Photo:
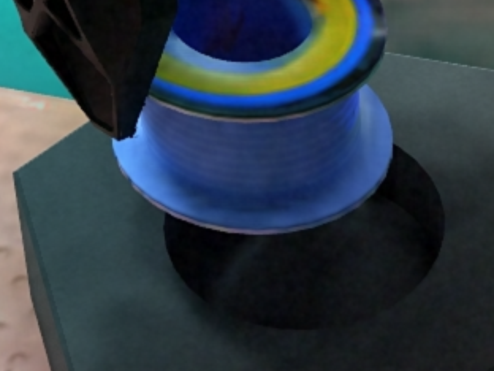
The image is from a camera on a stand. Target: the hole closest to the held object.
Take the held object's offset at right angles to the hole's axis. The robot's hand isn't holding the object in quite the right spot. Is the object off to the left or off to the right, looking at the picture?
It's off to the left.
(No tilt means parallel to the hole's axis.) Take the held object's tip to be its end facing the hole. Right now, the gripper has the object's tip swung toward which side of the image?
Left
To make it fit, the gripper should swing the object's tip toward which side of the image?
Right
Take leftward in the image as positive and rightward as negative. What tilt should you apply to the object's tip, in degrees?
-4.6°
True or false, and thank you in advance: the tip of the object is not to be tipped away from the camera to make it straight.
False
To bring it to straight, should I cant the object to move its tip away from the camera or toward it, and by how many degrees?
Tip away from the camera, 5.1°
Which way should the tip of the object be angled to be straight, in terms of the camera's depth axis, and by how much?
Away from the camera, 5.1°
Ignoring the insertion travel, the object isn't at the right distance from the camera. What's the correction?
Bring it closer to the camera.
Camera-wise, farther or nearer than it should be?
Farther
